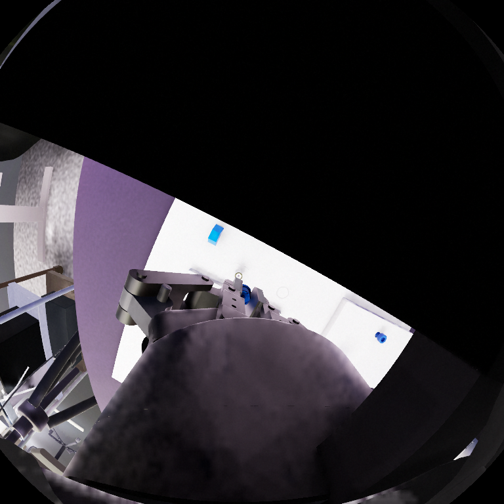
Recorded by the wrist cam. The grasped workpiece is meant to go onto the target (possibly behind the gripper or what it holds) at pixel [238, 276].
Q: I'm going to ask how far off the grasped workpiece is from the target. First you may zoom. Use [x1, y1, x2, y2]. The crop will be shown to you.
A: [190, 230, 290, 330]
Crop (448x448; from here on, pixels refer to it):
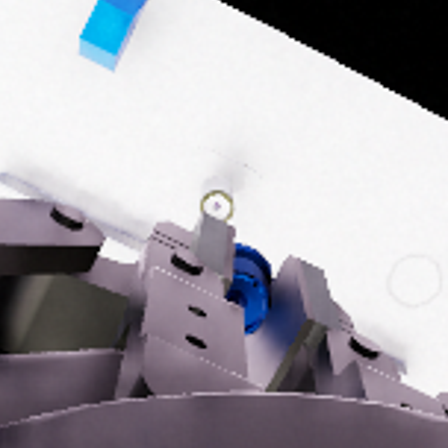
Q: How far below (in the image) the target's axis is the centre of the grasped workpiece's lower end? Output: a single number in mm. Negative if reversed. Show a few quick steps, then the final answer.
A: Leading end at (237, 275), target at (216, 208)
Gap along the axis ≈ 37.7 mm
Pushed straight on, it lands at (234, 227)
Its miss has a component of 18.7 px down in the image
Scale that way ≈ 4.17 px/mm
Offset = 18.7 / 4.17 = 4.5 mm
So: +4.5
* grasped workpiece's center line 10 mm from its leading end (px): (236, 294)
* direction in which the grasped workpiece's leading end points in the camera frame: [-0.01, -0.18, 0.98]
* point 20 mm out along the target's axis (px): (216, 230)
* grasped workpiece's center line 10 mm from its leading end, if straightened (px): (238, 291)
